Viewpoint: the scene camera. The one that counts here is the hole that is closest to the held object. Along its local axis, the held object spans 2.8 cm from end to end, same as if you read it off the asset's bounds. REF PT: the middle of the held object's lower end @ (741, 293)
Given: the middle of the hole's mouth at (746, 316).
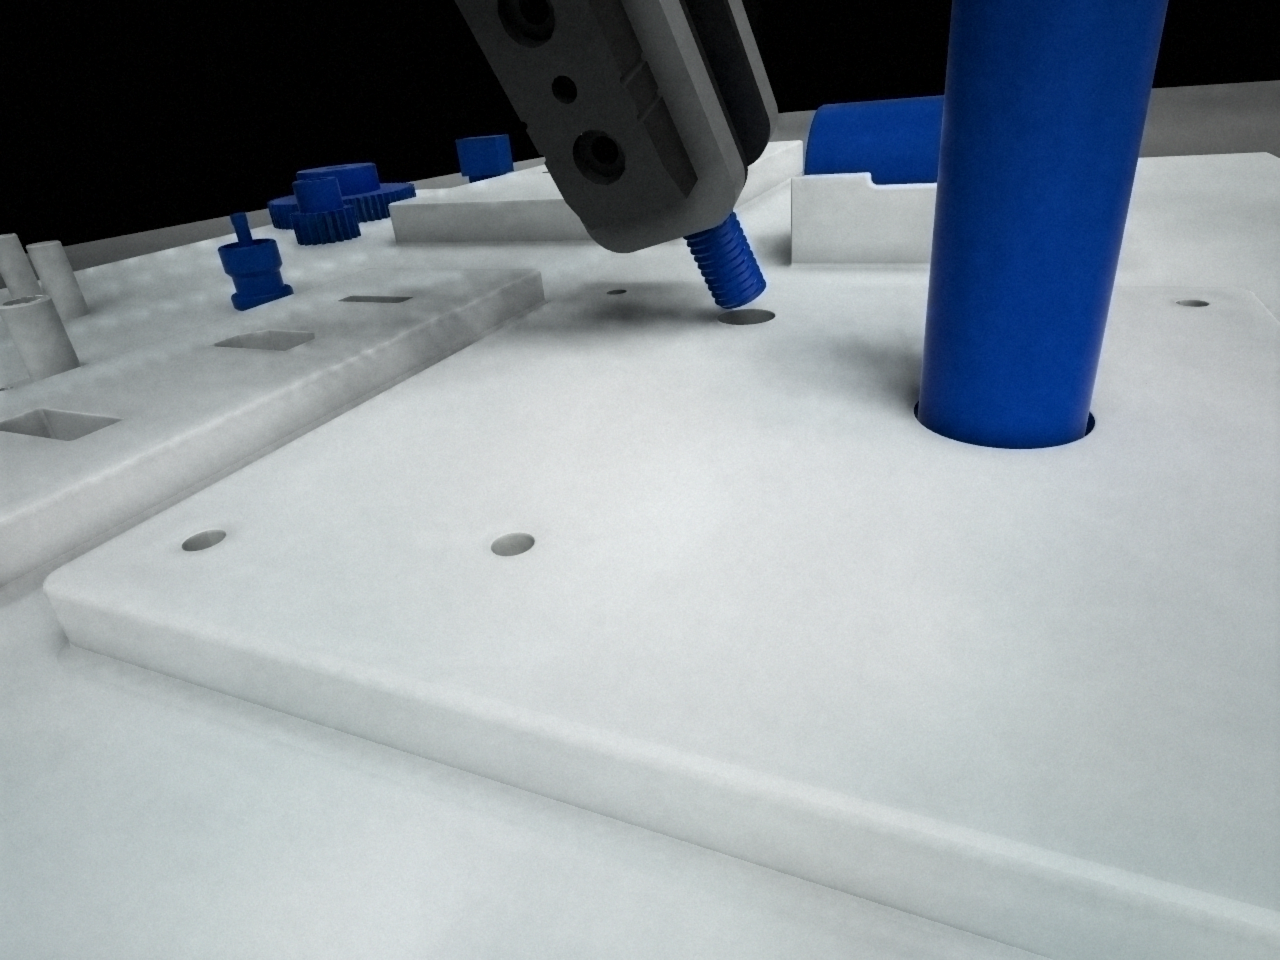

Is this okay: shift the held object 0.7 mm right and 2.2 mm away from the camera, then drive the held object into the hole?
Not yet. Swing the held object's top 21 deg right and 13 deg away from the camera, pivoting on its leading end. Then make that move, and slide it straight in.
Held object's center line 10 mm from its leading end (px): (714, 237)
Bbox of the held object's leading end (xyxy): [716, 277, 766, 310]
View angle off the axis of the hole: 74 deg
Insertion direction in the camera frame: [0.09, 0.89, 0.46]
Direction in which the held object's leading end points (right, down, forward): [0.46, 0.70, 0.55]
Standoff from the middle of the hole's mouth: 4.1 mm
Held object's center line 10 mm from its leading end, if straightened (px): (739, 226)
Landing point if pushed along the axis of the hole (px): (741, 320)
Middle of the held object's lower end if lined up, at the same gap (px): (745, 290)
